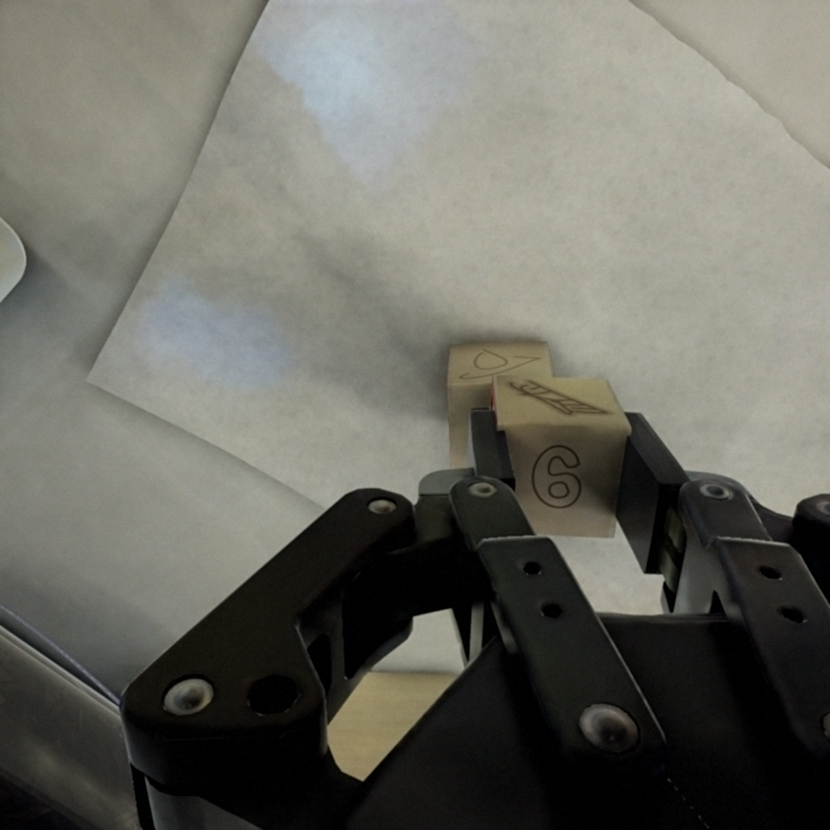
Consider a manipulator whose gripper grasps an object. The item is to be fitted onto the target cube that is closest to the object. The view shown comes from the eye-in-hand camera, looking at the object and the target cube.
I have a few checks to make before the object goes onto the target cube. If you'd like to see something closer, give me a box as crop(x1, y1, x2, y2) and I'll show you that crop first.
crop(360, 220, 680, 540)
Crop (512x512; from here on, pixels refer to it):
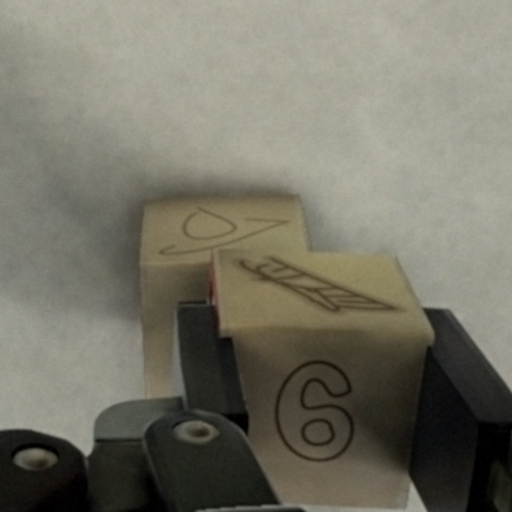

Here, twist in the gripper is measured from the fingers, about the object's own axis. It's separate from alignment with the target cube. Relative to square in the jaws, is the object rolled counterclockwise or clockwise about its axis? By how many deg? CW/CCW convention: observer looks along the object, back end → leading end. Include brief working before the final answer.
Across its leading end, its midline runs from (205, 328) to (382, 335)
Square in the fingers, that would run from (205, 329) to (382, 335)
So it's rolled about 1° clockwise
=> clockwise, 1°

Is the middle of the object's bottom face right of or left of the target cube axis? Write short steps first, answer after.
Leading end at (293, 332), target cube at (226, 337)
Gap along the axis ≈ 5.6 mm
Pushed straight on, it lands at (291, 316)
Its miss has a component of 66.4 px right
Scale that way ≈ 5.8 px/mm
Offset = 66.4 / 5.8 = 11.4 mm
=> right

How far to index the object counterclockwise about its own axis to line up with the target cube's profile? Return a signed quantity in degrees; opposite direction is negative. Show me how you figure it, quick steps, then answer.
Across its leading end, its midline runs from (205, 328) to (382, 335)
Matched to the target cube, that would run from (205, 334) to (383, 329)
So it's rolled about 5° clockwise
=> +5

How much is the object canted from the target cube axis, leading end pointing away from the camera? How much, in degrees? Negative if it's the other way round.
+3

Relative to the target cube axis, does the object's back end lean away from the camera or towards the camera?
towards

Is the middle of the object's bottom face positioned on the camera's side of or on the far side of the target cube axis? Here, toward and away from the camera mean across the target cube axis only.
camera's side

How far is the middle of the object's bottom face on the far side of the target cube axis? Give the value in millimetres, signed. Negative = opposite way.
-2.7

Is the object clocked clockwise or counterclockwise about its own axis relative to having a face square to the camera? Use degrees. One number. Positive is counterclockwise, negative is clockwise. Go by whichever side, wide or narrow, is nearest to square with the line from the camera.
-18
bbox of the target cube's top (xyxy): [138, 258, 315, 409]
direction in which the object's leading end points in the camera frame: [0.06, -0.42, 0.91]
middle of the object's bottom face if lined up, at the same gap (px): (227, 353)
